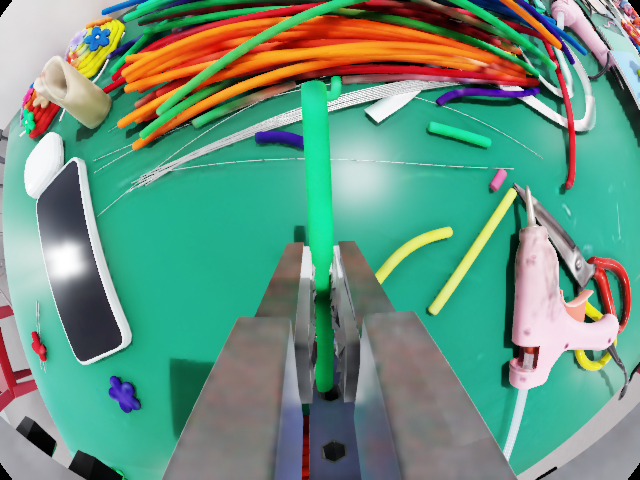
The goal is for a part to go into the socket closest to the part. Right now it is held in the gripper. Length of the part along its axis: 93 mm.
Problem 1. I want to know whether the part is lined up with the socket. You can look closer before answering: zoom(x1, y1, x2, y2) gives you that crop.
zoom(270, 310, 380, 420)
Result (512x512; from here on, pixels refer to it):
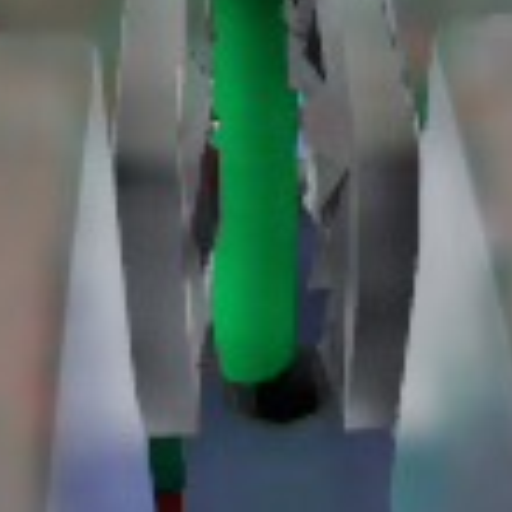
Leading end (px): [250, 363]
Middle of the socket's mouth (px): [281, 385]
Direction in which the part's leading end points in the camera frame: [0.03, 0.96, 0.28]
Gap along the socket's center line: 0.0026 m
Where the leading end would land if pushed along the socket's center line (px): [253, 383]
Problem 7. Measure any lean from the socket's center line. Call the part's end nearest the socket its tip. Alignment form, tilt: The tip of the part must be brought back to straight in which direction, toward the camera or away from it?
The tip must be brought back 3° away from the camera.
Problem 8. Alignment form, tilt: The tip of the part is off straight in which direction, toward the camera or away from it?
The tip is off straight by 3° toward the camera.
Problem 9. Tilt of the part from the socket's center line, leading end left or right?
Left
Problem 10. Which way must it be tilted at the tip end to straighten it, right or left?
right
